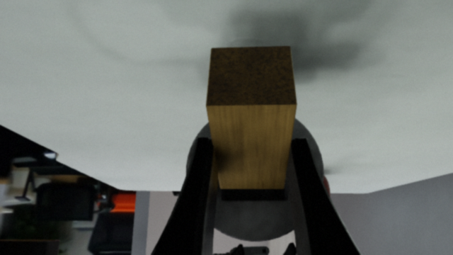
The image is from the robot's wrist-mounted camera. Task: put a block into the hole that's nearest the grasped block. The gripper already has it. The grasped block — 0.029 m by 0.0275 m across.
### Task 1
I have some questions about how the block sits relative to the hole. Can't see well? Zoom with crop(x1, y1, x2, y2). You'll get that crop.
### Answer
crop(160, 50, 350, 240)
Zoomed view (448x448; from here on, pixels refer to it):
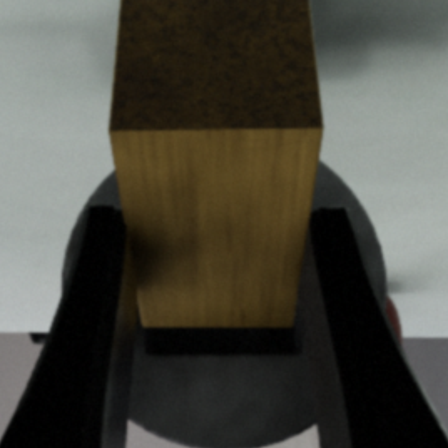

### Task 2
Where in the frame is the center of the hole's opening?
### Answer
(221, 280)

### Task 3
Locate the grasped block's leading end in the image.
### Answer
(216, 264)

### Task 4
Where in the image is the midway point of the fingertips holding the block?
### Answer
(216, 239)

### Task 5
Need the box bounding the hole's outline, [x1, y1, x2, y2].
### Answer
[144, 208, 302, 355]

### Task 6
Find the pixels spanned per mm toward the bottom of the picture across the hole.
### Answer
4.8

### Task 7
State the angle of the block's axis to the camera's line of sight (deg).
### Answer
30.8°

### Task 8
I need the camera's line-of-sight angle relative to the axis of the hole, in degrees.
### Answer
9.5°

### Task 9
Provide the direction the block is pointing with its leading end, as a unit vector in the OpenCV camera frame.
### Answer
[0.06, 0.59, 0.80]

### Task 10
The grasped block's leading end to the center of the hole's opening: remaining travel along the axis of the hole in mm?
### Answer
Unclear when looking along the axis: probably 4 to 23 mm. A side view would settle it.

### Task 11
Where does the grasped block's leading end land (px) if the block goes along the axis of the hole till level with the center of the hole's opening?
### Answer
(216, 271)

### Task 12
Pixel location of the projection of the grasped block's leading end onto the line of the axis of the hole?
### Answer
(222, 274)

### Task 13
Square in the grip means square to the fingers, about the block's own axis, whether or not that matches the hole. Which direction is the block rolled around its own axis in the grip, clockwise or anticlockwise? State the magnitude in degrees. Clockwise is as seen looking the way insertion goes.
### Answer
clockwise, 1.0°

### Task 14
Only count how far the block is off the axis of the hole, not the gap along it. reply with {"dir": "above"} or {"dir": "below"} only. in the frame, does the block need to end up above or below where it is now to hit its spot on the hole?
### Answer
{"dir": "below"}

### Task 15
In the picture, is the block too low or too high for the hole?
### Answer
It's too high in the picture.

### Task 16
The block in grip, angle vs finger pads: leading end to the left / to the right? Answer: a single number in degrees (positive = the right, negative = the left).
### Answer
0.2

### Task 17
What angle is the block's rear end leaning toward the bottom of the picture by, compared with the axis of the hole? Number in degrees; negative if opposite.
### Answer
-20.2

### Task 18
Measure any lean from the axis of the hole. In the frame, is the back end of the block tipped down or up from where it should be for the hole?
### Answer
up

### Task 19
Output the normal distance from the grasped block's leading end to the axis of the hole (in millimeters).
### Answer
2.2 mm
